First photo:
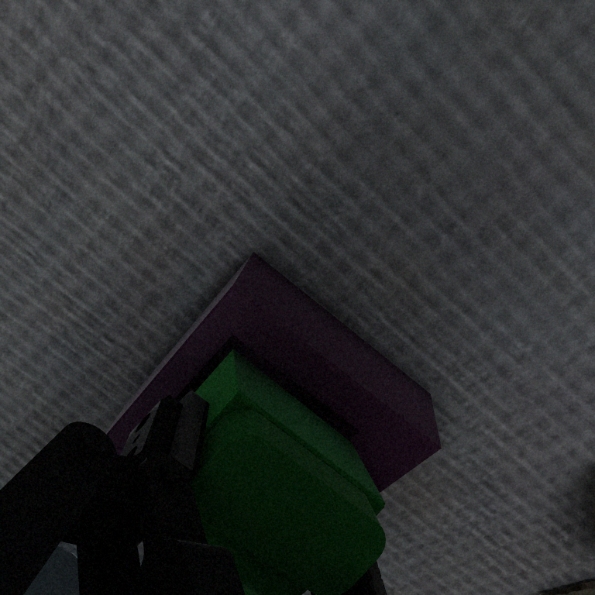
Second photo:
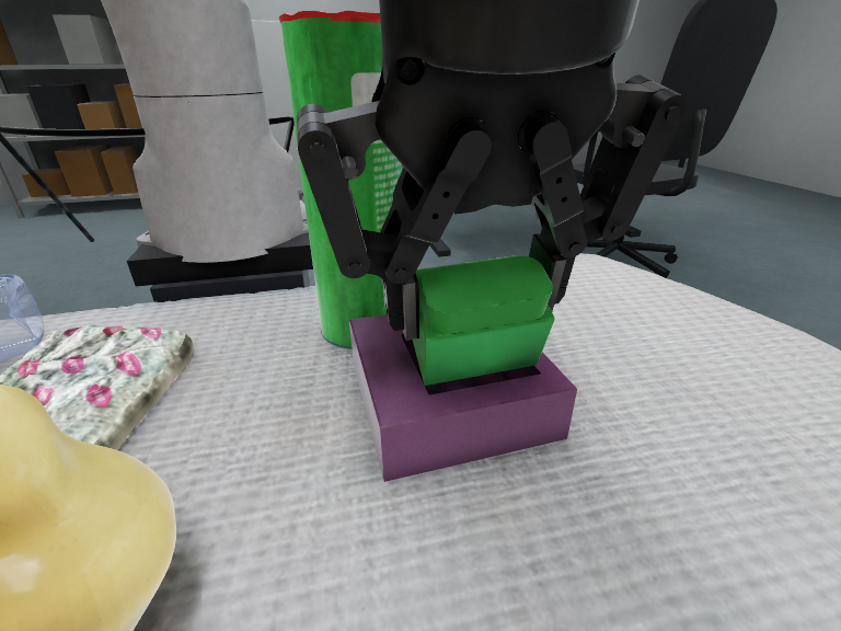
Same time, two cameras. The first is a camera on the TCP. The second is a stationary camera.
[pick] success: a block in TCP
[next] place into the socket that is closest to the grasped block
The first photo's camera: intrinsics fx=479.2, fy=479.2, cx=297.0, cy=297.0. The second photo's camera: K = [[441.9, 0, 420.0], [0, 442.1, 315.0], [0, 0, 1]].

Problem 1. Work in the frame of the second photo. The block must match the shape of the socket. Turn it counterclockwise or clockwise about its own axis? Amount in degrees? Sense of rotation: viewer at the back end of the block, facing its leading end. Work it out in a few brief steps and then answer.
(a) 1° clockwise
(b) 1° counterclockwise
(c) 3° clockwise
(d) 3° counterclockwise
Across its leading end, its midline runs from (412, 340) to (517, 322)
Matched to the socket, that would run from (413, 342) to (516, 320)
So it's rolled about 3° clockwise
So: d
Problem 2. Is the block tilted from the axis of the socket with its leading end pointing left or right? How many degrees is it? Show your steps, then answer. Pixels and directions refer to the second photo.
Leading end at (466, 331)
50 mm back along its center line: (476, 265)
If it were straight, that would be at (470, 244)
The difference has a component of 6.9 px right
At about 2.09 px/mm, that's 6.9 / 2.09 = 3.3 mm
Its back end leans asin(3.3 / 50) = 4° that way, so its leading end points left
So: Left, 4°
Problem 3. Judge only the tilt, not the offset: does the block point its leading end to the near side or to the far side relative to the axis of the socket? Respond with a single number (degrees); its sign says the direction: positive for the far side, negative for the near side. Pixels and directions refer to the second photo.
21
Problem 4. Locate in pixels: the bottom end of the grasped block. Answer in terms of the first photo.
(243, 455)
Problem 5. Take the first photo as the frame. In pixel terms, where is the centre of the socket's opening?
(251, 428)
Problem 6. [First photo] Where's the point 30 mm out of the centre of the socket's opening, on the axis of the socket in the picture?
(232, 487)
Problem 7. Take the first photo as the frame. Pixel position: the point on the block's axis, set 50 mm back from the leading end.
(254, 551)
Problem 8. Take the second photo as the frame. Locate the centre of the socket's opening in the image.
(466, 352)
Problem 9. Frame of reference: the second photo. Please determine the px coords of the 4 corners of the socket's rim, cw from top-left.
(400, 334), (495, 320), (541, 373), (428, 395)
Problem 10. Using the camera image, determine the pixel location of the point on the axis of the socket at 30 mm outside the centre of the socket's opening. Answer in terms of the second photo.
(468, 306)
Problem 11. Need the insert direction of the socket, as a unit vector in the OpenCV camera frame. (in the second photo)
[0.01, 0.87, 0.49]
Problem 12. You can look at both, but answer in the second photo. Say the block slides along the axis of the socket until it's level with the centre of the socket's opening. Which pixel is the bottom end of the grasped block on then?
(465, 352)
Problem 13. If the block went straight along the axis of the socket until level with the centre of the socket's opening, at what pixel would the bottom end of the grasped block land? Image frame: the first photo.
(251, 429)
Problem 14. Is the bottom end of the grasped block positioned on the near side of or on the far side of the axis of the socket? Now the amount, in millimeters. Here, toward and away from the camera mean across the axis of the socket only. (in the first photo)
Far side, 0.5 mm
